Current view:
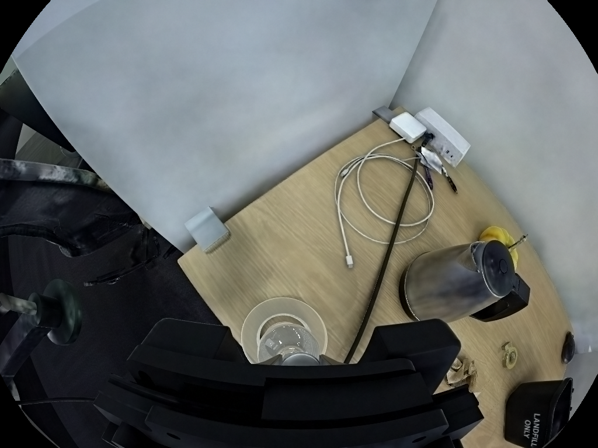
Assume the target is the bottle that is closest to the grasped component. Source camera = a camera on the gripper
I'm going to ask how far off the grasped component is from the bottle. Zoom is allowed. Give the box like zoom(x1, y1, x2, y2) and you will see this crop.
zoom(260, 330, 360, 430)
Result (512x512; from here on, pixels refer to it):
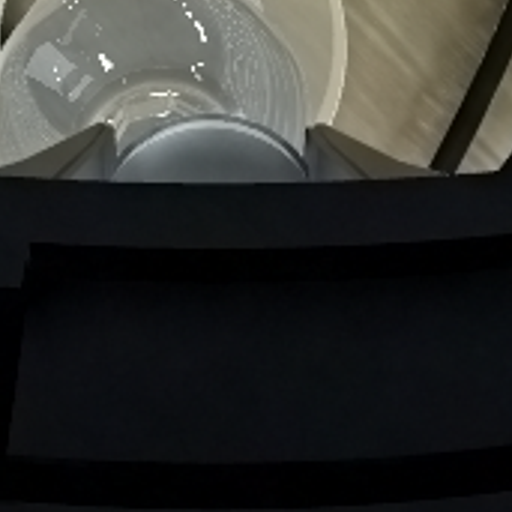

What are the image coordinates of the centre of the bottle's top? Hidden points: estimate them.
[167, 167]

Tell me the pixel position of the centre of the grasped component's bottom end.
[209, 217]

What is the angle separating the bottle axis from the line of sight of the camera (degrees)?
12°

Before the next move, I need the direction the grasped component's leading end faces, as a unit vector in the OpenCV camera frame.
[0.01, 0.48, 0.88]

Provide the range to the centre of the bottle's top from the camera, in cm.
19.5 cm

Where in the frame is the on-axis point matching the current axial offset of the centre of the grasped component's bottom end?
[185, 216]

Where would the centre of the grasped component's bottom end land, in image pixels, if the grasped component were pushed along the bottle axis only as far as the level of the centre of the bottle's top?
[186, 168]

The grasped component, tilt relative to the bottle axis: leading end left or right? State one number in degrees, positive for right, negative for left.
6

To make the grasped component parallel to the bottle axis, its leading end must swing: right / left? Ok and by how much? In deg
left, 6°

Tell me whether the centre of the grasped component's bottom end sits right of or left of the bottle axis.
right

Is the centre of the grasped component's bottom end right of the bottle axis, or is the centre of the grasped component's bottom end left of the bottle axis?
right

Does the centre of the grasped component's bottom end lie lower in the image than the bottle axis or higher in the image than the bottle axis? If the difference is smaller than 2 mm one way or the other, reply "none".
none

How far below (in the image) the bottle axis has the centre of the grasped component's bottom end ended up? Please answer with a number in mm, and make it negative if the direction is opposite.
0.3

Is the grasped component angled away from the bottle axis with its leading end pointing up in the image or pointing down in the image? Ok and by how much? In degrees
down, 5°
